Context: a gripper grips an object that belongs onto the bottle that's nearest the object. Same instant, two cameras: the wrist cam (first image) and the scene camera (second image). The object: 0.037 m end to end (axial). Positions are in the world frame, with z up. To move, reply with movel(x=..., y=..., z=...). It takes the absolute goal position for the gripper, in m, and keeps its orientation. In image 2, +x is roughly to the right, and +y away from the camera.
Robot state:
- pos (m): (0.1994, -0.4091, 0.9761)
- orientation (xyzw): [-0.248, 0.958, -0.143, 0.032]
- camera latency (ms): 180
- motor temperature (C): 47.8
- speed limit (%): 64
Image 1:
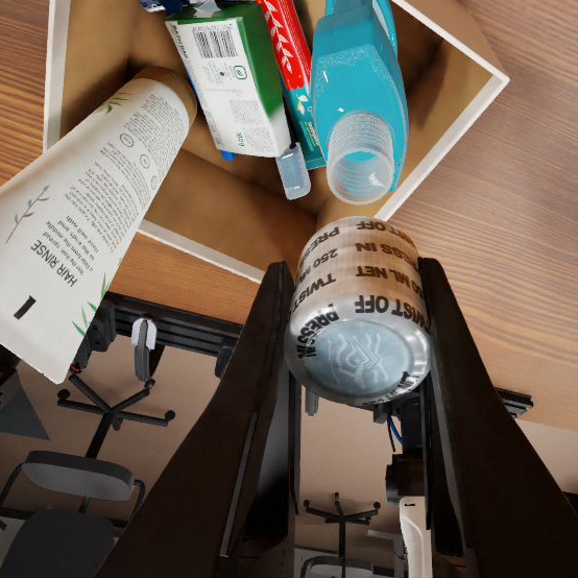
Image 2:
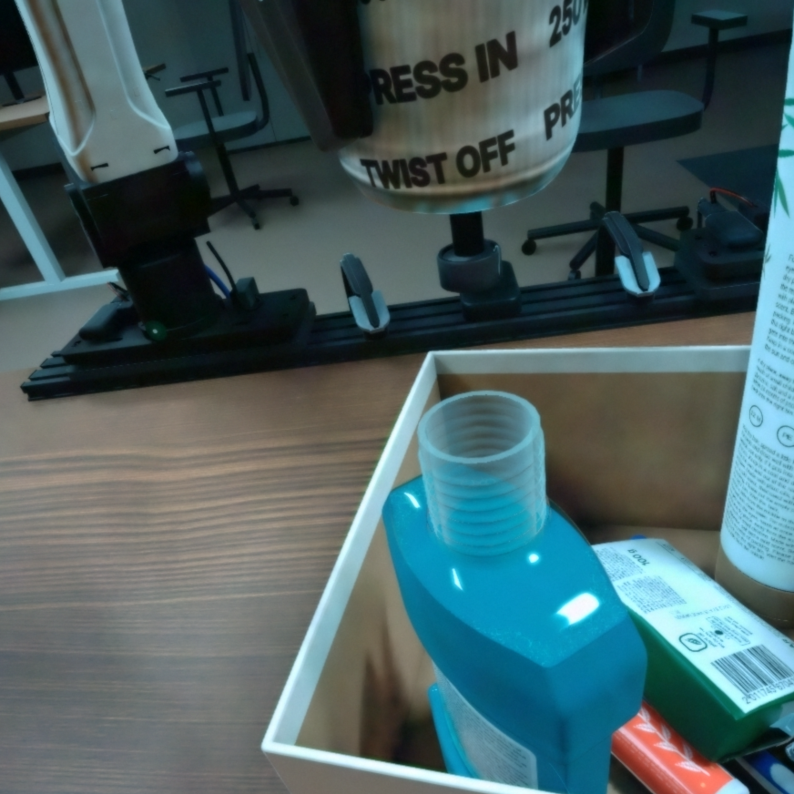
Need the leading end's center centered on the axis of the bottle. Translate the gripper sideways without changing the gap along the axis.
movel(x=0.1981, y=-0.4062, z=0.9761)
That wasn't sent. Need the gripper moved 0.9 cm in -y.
movel(x=0.1994, y=-0.4181, z=0.9761)
